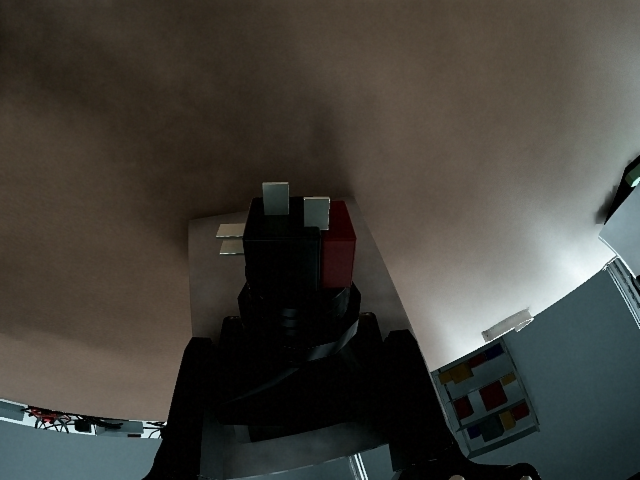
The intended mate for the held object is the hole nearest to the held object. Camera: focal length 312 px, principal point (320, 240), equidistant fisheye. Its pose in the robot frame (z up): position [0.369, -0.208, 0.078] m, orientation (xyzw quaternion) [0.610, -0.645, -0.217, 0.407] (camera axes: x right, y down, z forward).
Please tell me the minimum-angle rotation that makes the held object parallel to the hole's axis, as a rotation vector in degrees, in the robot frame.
[0, -18, 2]
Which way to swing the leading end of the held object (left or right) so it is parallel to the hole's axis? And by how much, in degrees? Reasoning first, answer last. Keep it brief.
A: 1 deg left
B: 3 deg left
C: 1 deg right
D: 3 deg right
Leading end at (301, 376)
50 mm back along its center line: (298, 249)
If it were straight, that would be at (308, 314)
The difference has a component of 12.2 px left
At about 5.33 px/mm, that's 12.2 / 5.33 = 2.3 mm
Its rear end leans asin(2.3 / 50) = 3° that way, so its leading end points right
Answer: B
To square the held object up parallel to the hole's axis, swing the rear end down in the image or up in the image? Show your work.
Leading end at (301, 376)
50 mm back along its center line: (298, 249)
If it were straight, that would be at (308, 314)
The difference has a component of 70.9 px up in the image
At about 4.58 px/mm, that's 70.9 / 4.58 = 15.5 mm
Its rear end leans asin(15.5 / 50) = 18° that way, so its leading end points down in the image
Answer: Down
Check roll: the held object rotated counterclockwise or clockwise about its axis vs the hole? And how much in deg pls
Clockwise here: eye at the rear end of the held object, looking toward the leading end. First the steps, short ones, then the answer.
Across its leading end, its midline runs from (223, 376) to (379, 371)
Matched to the hole, that would run from (223, 390) to (375, 359)
So it's rolled about 11° clockwise
Answer: Clockwise, 11 deg
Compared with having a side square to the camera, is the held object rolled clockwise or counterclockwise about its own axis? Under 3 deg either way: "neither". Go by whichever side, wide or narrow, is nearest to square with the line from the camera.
neither
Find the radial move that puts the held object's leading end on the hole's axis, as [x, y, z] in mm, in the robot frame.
[0.0, -0.2, -0.4]
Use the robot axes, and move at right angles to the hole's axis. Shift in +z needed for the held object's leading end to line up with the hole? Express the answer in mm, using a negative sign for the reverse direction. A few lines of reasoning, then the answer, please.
Move right ≈ 0.1 mm, along [0.00, -0.97, 0.26]
Move down in the image ≈ -0.4 mm, along [0.00, 0.26, 0.97]
z: 0.1 × 0.26 + -0.4 × 0.97 = -0.4 mm
Answer: -0.4
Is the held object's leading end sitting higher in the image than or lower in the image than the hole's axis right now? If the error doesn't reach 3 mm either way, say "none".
none
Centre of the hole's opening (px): (301, 380)
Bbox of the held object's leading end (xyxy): [217, 331, 390, 425]
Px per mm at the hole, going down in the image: 2.8
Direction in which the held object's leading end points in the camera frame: [-0.03, 0.83, 0.56]
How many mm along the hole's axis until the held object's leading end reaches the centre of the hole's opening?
Hard to tell when looking along the axis: roughly 3 to 15 mm. A side view would help.
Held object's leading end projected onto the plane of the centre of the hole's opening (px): (301, 382)
